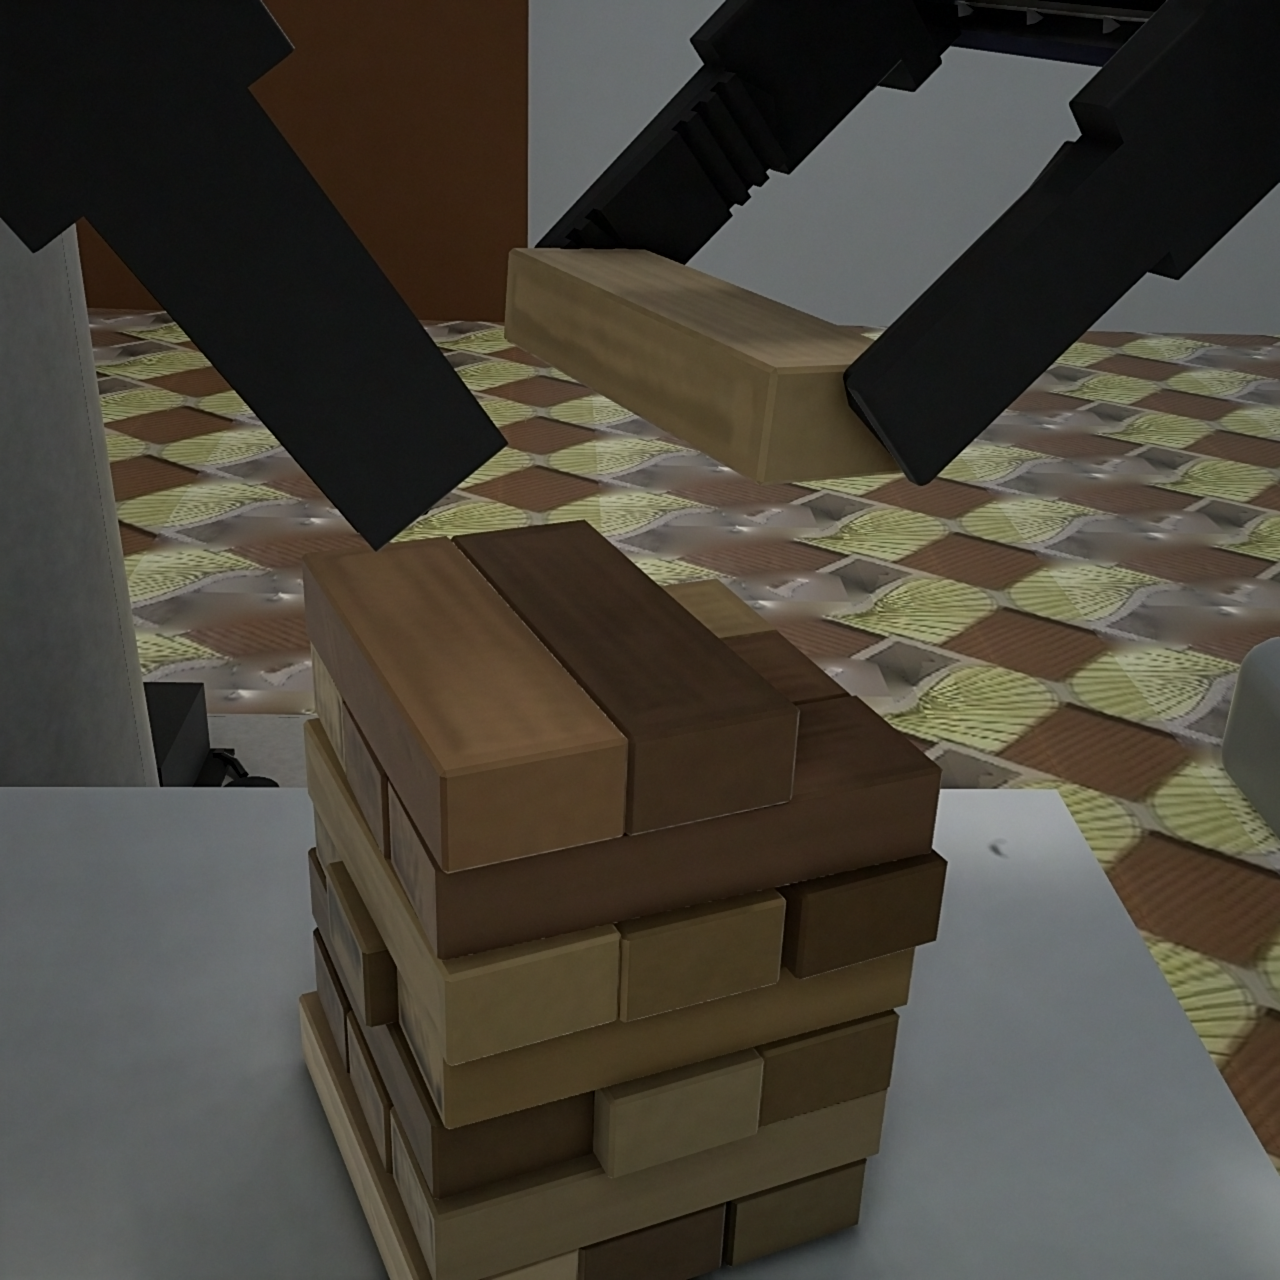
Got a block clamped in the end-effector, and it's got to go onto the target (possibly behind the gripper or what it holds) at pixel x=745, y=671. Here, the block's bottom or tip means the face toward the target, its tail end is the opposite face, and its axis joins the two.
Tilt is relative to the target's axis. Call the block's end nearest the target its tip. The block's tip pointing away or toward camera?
toward

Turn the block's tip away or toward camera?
away

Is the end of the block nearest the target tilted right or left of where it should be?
left

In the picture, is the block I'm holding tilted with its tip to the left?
Yes

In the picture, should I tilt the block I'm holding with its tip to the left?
No

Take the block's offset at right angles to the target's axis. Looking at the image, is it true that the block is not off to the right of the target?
Yes

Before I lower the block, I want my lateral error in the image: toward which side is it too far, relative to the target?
The left.

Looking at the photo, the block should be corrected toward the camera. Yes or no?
No
